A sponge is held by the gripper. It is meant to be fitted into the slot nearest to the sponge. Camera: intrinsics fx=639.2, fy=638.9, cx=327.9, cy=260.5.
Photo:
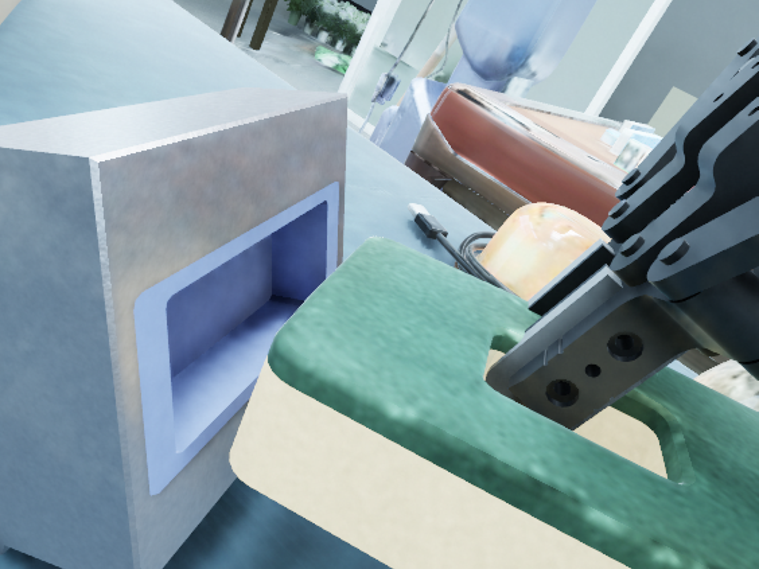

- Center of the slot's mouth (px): (266, 304)
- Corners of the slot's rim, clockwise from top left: (164, 299), (328, 198), (325, 307), (176, 458)
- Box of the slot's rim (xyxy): [164, 198, 328, 458]
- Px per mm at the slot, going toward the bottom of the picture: 4.4
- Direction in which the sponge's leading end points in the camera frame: [-0.89, -0.43, 0.18]
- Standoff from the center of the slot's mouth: 10.4 mm
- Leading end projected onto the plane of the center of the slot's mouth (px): (266, 318)
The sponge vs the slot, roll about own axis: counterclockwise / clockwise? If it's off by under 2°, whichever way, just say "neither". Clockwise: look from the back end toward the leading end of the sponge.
neither
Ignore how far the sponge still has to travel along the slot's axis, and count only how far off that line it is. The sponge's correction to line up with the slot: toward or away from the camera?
Toward
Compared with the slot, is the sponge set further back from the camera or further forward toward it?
Further back
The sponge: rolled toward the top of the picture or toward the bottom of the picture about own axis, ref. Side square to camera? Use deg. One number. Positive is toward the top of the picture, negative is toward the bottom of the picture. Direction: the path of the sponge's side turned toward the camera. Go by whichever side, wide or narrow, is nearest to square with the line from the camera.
-31
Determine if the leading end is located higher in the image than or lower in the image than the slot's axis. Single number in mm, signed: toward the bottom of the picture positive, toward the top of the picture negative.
3.1
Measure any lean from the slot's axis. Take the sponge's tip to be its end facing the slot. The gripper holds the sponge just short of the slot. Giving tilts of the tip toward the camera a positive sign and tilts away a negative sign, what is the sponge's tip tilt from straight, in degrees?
+11°
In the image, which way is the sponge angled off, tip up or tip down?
Tip up
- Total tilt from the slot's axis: 19°
